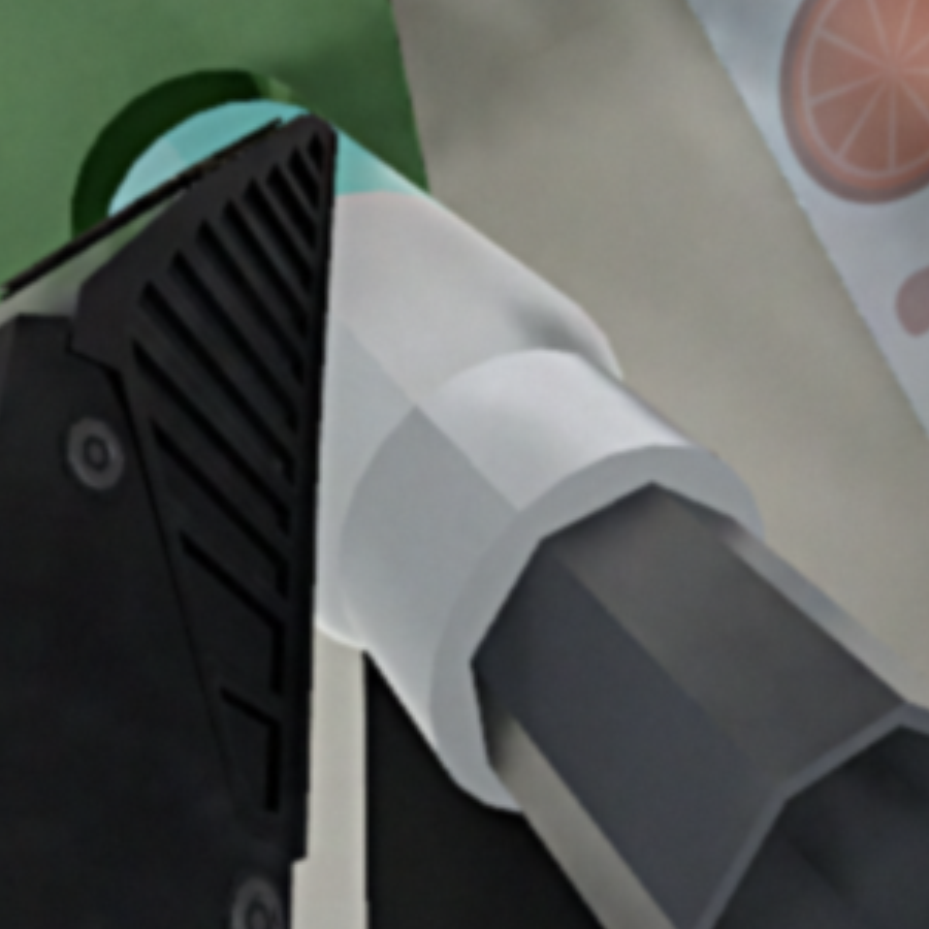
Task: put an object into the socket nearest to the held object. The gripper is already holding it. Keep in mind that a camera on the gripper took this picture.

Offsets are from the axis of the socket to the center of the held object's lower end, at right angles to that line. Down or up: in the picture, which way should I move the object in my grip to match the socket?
up

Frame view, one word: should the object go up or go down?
up

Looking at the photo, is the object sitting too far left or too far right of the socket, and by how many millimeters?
Too far right, 1.4 mm

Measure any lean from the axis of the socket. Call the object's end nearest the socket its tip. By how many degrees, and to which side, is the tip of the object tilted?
5° to the left

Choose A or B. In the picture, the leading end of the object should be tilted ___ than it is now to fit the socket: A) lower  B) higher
A

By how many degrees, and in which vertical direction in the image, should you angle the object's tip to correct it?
5° down

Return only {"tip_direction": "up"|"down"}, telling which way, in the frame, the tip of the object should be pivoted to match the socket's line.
{"tip_direction": "down"}
